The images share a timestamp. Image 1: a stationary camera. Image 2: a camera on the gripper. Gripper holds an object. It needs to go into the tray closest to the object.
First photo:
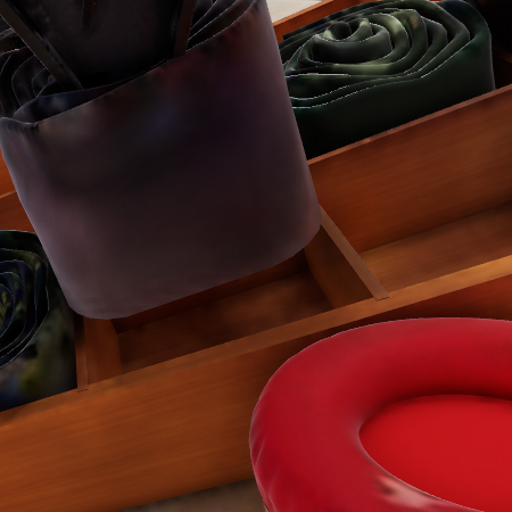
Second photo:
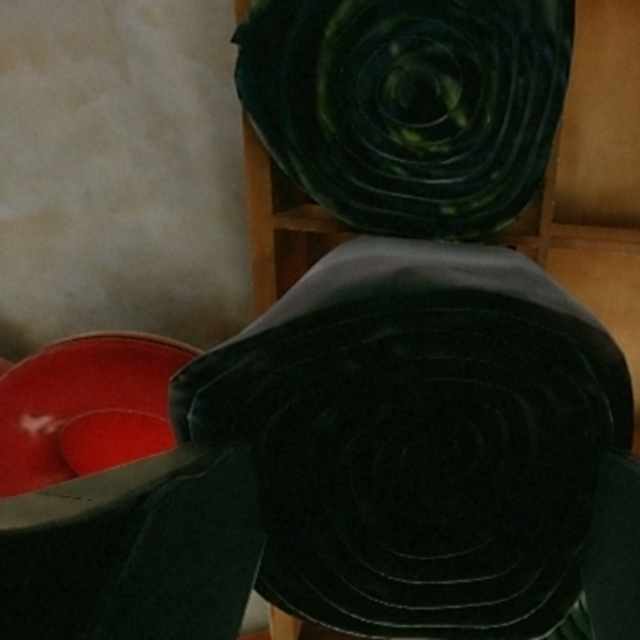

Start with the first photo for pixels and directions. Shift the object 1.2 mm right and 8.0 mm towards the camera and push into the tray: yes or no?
Yes. It's already straight, so go ahead.
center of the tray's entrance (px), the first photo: (195, 269)
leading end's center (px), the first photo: (177, 232)
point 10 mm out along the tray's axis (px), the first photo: (186, 245)
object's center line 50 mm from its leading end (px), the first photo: (125, 98)
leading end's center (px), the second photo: (429, 370)
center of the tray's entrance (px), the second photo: (405, 361)
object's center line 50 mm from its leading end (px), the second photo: (428, 443)
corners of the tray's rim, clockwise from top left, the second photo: (272, 226), (540, 246), (515, 471), (284, 464)
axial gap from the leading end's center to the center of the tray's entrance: 11.1 mm
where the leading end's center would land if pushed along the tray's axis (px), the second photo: (430, 358)
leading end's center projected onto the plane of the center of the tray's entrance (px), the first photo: (187, 258)
